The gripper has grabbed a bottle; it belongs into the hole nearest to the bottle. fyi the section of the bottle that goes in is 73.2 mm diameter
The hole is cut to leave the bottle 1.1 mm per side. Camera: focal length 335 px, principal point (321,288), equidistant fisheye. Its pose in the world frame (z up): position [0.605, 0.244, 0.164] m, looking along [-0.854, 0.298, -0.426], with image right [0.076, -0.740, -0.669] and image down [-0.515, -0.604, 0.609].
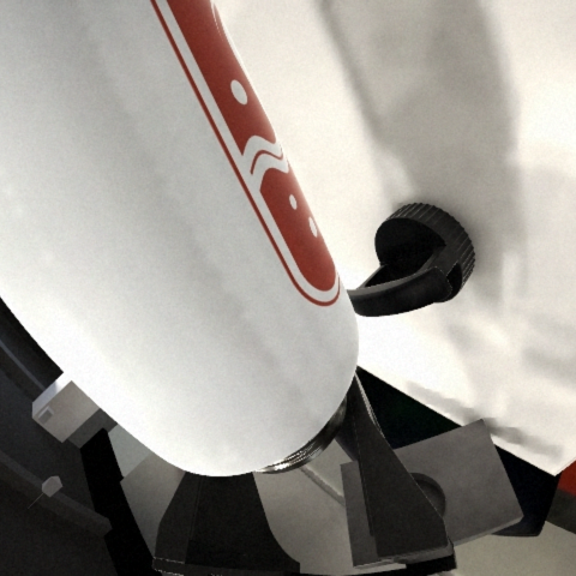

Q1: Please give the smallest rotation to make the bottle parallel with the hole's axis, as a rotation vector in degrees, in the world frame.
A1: [0, 0, -2]
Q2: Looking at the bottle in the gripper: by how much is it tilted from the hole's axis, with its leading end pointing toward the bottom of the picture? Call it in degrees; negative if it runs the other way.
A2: 1
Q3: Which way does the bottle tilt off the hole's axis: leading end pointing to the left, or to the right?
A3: Right
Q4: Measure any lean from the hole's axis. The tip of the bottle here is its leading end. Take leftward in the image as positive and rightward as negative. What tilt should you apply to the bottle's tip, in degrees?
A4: 2°
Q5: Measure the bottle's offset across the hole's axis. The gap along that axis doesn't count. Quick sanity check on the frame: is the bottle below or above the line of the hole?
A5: Below
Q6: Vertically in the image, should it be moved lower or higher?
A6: Higher
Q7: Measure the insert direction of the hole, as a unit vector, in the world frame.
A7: [-0.83, -0.56, 0.00]
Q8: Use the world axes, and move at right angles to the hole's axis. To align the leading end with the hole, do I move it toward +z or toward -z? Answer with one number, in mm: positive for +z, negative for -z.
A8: -27.2
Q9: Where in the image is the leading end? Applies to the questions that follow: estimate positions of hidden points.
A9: (283,413)
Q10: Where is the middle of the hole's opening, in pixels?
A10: (407,506)
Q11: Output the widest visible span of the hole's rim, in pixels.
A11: 77
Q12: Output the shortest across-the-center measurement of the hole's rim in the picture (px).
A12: 68
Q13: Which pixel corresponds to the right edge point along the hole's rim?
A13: (445,497)
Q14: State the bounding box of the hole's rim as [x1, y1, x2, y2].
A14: [370, 472, 445, 542]
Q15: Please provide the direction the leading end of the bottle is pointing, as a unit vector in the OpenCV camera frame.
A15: [0.37, 0.77, 0.52]
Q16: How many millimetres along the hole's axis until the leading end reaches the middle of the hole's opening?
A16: Hard to tell from this far: about 222 to 259 mm. A closer look would settle it.
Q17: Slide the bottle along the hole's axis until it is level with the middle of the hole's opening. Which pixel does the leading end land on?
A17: (387,525)
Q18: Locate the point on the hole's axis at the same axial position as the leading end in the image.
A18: (330,373)
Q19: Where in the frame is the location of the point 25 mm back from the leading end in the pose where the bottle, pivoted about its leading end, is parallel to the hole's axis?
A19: (256,379)
